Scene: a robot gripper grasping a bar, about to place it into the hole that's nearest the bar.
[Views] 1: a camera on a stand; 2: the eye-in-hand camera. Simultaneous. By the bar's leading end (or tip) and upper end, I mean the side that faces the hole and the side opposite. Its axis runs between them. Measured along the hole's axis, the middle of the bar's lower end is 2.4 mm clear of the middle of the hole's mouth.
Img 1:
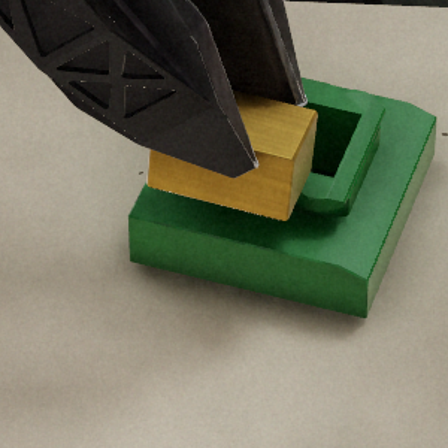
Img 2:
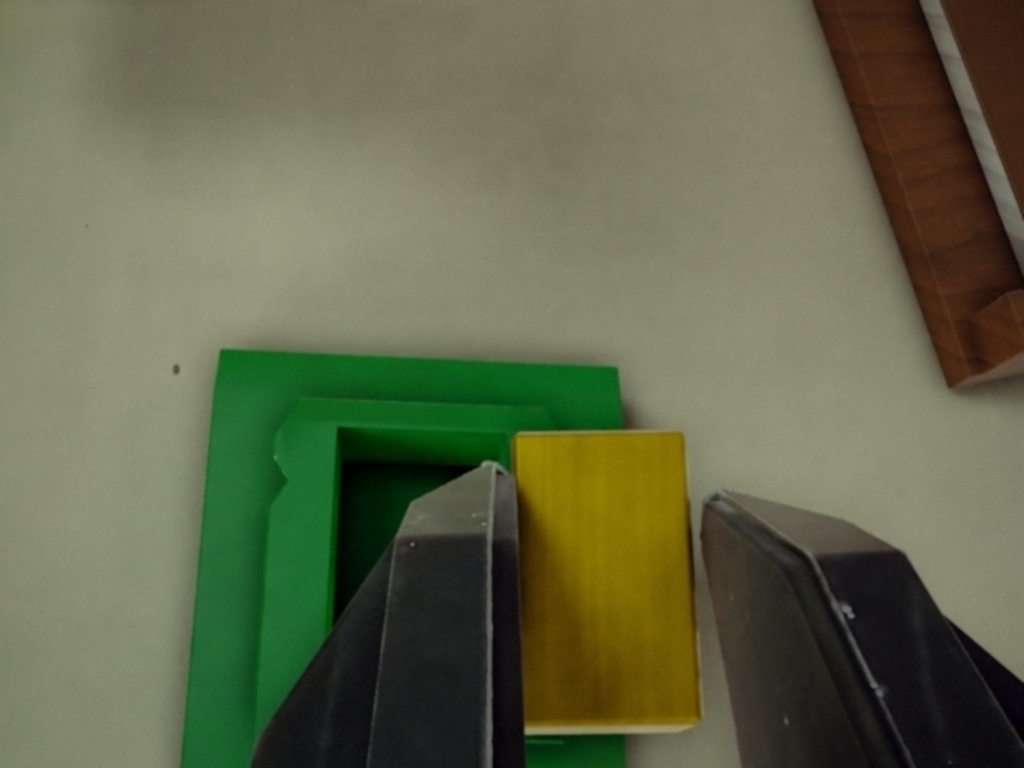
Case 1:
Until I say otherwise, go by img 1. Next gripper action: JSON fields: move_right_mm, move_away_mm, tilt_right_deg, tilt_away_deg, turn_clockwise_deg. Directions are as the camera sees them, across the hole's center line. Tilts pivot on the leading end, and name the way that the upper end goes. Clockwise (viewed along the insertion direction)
{"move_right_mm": 8.3, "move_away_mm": 15.7, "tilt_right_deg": -4, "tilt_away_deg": -6, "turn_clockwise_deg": 1}

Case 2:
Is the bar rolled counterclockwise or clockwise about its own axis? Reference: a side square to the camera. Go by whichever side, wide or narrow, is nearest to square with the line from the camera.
Clockwise
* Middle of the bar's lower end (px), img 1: (229, 180)
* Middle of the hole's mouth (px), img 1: (275, 129)
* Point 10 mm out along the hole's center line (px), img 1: (276, 88)
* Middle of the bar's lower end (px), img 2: (595, 596)
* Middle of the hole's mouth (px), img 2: (417, 563)
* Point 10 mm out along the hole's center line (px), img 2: (420, 549)
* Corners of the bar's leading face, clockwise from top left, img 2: (512, 469), (669, 466), (684, 732), (515, 734)
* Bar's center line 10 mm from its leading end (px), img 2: (601, 579)
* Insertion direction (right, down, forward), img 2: [-0.11, 0.27, 0.96]
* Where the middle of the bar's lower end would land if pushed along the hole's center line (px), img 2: (591, 598)
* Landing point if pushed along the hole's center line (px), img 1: (229, 189)
